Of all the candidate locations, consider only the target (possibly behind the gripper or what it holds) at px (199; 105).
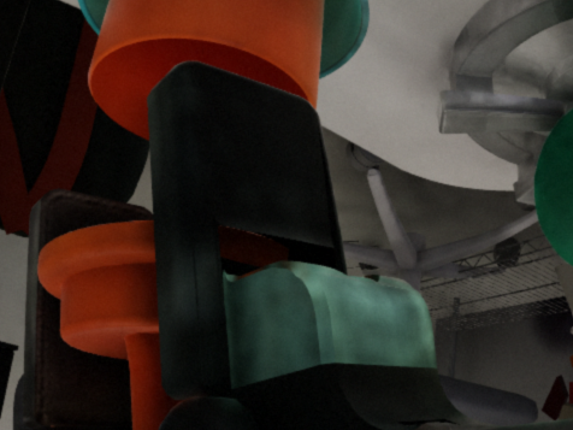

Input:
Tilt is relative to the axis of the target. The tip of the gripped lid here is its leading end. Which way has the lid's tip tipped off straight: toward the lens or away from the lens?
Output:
Away from the lens, by 2°.
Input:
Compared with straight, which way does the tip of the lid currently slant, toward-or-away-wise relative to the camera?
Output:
Away from the camera
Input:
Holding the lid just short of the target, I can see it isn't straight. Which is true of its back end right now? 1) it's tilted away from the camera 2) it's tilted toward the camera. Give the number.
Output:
2
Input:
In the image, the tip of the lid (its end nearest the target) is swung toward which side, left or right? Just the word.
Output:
left
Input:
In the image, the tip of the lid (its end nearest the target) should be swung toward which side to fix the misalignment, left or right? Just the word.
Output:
right
